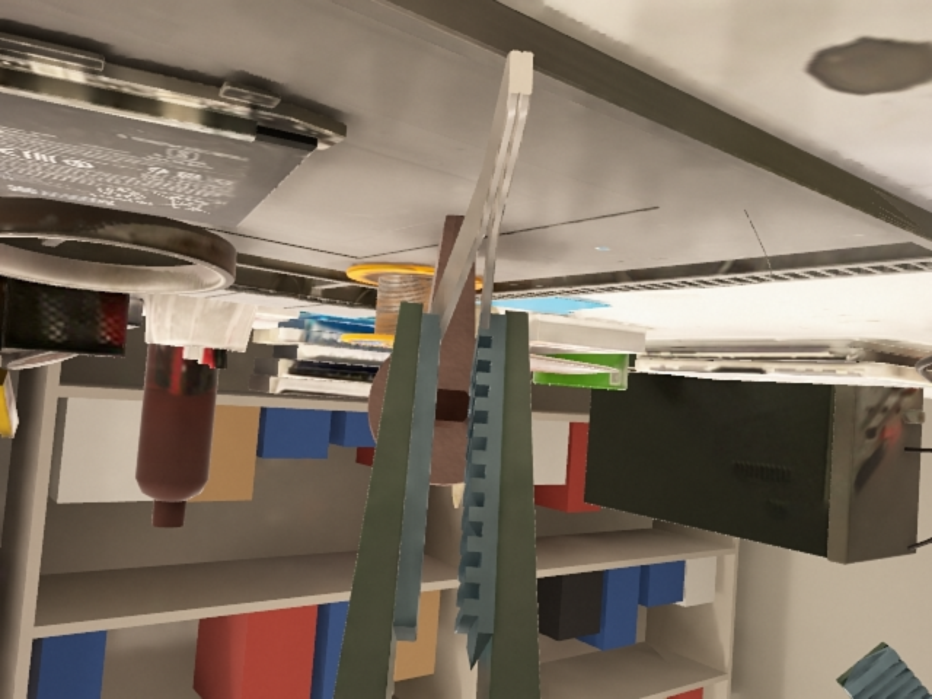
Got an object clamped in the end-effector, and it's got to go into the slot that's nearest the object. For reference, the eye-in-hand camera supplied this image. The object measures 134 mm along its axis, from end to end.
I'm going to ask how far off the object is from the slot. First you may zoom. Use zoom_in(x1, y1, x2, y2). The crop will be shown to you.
zoom_in(280, 310, 540, 570)
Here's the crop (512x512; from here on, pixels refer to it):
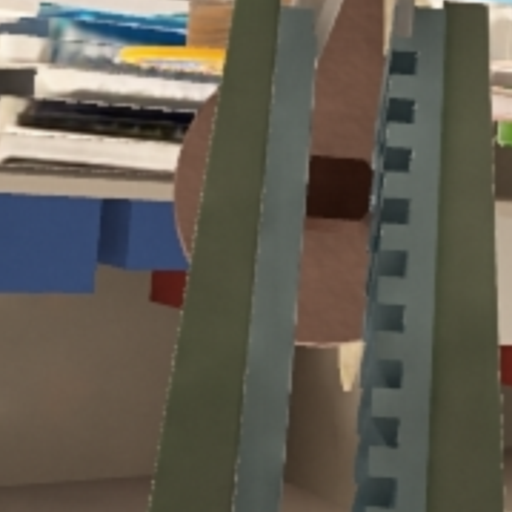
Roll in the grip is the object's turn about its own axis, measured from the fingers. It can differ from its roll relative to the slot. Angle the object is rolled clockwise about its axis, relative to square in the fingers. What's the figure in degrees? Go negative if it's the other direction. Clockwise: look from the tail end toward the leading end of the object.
-1
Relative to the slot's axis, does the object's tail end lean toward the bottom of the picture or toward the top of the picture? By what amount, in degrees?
16 deg up
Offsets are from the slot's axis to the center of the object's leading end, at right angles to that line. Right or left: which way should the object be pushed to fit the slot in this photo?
It should be pushed to the right.
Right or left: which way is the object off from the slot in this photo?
It's off to the left.
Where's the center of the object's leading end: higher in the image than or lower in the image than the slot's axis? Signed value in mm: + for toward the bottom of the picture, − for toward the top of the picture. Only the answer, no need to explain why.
3
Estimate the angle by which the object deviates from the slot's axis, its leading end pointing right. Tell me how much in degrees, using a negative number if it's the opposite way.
-1
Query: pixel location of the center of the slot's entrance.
[325, 194]
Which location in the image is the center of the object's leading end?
[310, 214]
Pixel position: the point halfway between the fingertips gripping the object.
[354, 71]
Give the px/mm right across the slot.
7.6
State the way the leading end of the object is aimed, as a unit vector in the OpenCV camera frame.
[-0.09, 0.31, 0.95]
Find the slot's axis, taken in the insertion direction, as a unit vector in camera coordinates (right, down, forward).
[-0.08, 0.04, 1.00]
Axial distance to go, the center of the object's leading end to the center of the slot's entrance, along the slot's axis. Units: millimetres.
Hard to tell when looking along the axis: probably 0 to 8 mm. A side view would help.
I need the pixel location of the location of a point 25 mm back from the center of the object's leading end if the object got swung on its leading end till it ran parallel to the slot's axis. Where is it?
[320, 225]
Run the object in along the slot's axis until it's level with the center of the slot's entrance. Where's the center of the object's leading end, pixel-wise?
[309, 213]
